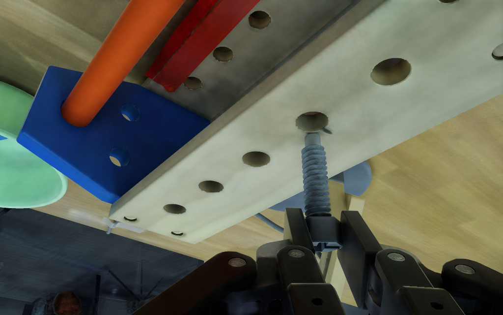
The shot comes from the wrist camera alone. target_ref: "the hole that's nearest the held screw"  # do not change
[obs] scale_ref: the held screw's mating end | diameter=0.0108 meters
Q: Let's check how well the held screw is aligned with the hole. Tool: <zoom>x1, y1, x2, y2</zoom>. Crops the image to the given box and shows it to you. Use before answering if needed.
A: <zoom>240, 80, 390, 230</zoom>
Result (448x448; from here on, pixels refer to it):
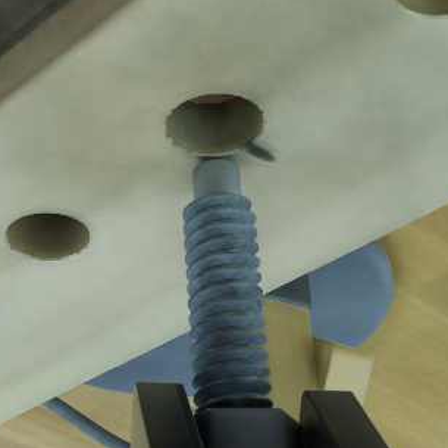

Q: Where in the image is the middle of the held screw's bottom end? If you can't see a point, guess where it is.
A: [215, 168]

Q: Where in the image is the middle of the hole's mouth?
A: [214, 125]

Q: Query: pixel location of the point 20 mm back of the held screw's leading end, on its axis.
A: [224, 288]

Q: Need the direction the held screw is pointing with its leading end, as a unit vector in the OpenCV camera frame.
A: [0.00, -0.90, 0.44]

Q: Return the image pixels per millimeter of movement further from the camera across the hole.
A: 4.2

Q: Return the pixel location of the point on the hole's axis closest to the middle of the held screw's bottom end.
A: [215, 132]

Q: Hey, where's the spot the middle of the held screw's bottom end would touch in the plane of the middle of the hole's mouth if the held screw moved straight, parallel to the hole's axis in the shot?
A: [215, 162]

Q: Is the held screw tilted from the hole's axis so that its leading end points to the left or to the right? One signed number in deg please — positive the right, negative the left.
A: -0.5

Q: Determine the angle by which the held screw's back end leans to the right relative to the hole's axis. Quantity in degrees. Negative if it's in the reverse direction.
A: 0.5

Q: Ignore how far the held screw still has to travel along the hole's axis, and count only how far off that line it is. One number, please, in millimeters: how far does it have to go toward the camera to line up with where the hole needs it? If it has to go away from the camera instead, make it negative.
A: +9.2 mm

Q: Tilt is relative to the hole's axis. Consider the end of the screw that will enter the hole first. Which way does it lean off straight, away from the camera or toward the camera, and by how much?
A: Toward the camera, 7.2°
